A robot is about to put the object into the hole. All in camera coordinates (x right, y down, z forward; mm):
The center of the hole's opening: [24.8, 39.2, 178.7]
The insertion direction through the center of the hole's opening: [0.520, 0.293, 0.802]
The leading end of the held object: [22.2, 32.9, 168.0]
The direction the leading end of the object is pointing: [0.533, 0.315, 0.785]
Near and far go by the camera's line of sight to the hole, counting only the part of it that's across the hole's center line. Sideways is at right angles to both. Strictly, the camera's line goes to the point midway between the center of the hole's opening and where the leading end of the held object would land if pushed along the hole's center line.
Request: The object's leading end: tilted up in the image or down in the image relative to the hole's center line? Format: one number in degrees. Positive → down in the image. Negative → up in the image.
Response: 1
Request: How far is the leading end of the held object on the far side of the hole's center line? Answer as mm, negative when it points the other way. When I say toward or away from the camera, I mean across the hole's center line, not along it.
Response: -3.1
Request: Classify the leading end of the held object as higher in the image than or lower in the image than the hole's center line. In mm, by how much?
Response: 3.5 mm higher
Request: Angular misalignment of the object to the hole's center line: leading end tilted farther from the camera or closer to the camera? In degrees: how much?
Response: 1° closer
